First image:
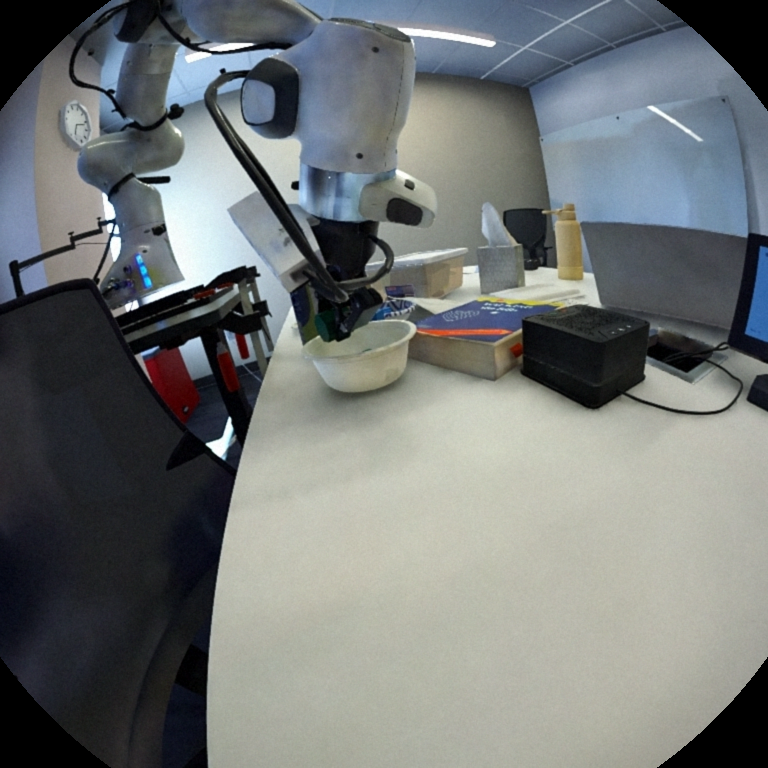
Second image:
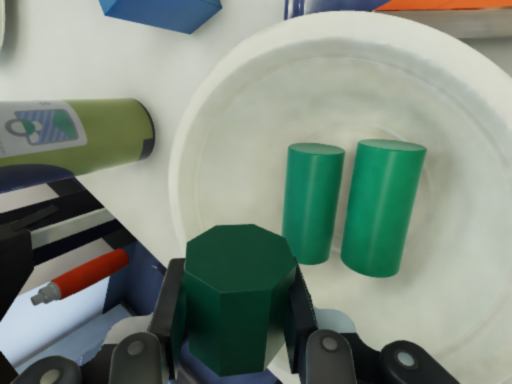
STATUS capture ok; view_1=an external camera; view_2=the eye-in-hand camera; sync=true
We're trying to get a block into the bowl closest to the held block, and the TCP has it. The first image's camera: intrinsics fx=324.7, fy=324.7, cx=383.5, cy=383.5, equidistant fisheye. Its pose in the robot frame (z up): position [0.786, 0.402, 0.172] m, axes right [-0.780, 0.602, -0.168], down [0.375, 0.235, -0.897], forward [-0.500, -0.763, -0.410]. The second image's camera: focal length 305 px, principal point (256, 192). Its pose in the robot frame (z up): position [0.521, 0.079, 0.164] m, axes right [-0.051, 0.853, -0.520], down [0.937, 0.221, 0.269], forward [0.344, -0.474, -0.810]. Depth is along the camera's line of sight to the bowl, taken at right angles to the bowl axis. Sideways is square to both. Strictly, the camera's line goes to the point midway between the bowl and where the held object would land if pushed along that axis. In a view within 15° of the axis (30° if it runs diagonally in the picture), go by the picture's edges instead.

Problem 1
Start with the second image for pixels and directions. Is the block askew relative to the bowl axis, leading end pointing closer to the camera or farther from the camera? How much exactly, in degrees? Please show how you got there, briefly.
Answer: If it were straight, the block would be seen about 43° from end-on
It's seen about 49° from end-on
Its tail end leans 49 - 43 = 6° farther from the camera, so its leading end points closer to the camera
So: 6 degrees closer
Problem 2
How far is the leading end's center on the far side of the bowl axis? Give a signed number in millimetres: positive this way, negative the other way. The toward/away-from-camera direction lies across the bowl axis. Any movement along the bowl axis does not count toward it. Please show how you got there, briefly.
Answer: The second image: leading end at (265, 269), bowl at (307, 234)
The first image: leading end at (339, 336), bowl at (357, 336)
Let g be the gap along the axis, d the offset away from the second image's camera, and s the offset downward in the second image
s ≈ -1.6 mm
In the second image it looks 23.3 mm out along the axis: 0.54 g + 0.84 d + 0.01 s = 23.3
In the first image it looks 5.5 mm out along the axis: 0.97 g + 0.01 d - 0.26 s = 5.5
Solving: g = 5.0 mm, d = 24.6 mm
So: 24.6
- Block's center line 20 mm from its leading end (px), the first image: (334, 322)
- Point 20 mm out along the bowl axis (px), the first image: (354, 322)
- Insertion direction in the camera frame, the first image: [0.17, 0.90, 0.41]
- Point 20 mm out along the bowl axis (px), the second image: (285, 256)
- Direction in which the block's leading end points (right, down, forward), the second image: [0.59, -0.32, 0.74]
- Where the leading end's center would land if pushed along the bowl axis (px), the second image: (271, 264)
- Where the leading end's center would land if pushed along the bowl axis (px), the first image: (339, 339)
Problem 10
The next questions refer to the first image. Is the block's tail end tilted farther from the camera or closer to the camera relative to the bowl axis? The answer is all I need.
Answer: Farther
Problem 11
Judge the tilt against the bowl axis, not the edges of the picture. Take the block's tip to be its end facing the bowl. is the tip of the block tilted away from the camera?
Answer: no
